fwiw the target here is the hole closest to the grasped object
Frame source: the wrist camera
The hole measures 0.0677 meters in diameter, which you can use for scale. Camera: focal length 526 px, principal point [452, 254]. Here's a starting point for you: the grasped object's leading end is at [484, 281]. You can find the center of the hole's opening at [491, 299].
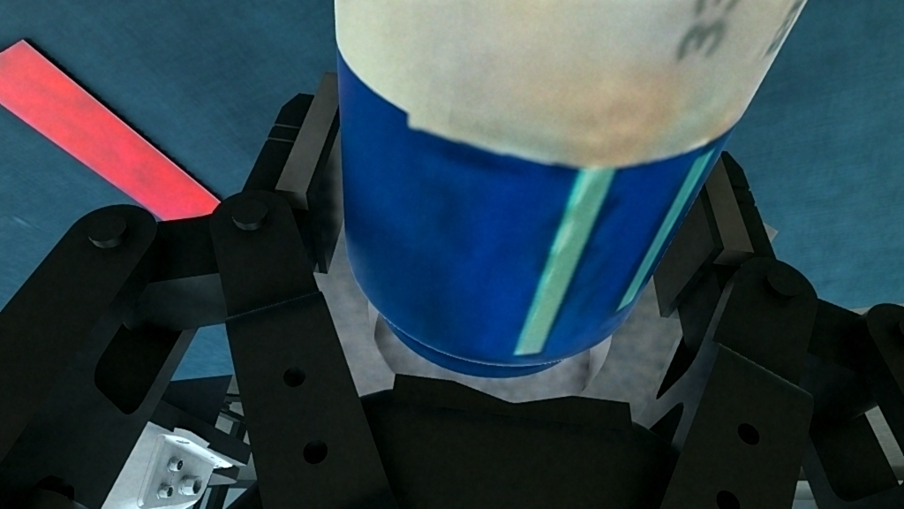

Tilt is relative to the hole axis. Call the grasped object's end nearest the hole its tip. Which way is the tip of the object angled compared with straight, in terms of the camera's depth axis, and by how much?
Toward the camera, 11°
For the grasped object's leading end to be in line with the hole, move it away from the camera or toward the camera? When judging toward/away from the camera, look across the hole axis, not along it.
Away
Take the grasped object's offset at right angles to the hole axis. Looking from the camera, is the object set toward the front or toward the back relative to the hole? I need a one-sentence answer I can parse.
It is set toward the front.
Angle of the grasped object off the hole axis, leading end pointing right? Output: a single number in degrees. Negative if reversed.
-1
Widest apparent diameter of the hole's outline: 247 px
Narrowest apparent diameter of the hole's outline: 214 px
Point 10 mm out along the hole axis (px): [495, 280]
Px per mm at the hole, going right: 3.6
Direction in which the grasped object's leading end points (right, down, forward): [-0.11, 0.70, 0.71]
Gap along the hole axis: 17.3 mm
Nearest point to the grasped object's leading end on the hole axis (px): [499, 265]
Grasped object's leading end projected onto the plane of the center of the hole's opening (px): [477, 314]
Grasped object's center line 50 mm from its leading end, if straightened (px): [516, 126]
